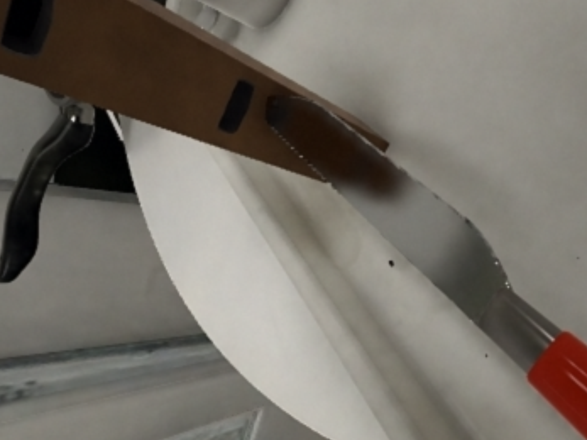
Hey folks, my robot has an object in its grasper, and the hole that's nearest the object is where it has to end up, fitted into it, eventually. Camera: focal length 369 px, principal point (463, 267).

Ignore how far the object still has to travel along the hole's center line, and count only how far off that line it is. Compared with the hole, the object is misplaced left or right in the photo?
Right
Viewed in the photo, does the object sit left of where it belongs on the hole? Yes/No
No
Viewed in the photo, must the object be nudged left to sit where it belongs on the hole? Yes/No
Yes
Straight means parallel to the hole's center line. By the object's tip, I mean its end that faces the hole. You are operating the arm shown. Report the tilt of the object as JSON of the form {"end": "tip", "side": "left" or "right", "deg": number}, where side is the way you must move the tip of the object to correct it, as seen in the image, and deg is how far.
{"end": "tip", "side": "right", "deg": 2}
